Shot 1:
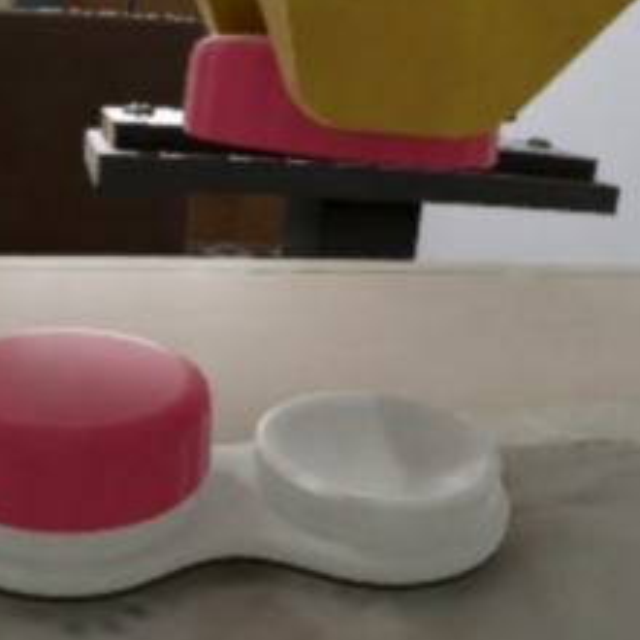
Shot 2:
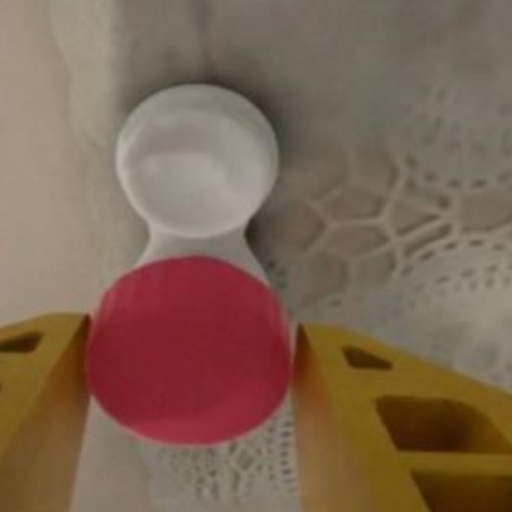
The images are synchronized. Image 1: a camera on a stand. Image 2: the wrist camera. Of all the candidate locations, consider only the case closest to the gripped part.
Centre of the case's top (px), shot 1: (380, 440)
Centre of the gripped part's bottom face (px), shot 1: (339, 143)
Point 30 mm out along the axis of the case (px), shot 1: (421, 153)
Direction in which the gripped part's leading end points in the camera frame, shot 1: [-0.10, 0.96, 0.27]
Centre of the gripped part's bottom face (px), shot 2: (190, 335)
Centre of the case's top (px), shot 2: (195, 178)
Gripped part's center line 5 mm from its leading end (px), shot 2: (189, 361)
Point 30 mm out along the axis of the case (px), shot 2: (188, 289)
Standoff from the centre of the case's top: 30.3 mm
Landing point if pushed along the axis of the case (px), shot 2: (197, 216)
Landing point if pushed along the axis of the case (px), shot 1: (305, 443)
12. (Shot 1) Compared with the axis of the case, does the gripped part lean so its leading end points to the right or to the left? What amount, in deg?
0 degrees
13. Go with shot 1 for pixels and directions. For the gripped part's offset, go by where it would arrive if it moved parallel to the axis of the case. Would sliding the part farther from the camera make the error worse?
No
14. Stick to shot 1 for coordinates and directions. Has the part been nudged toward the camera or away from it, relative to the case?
Toward it
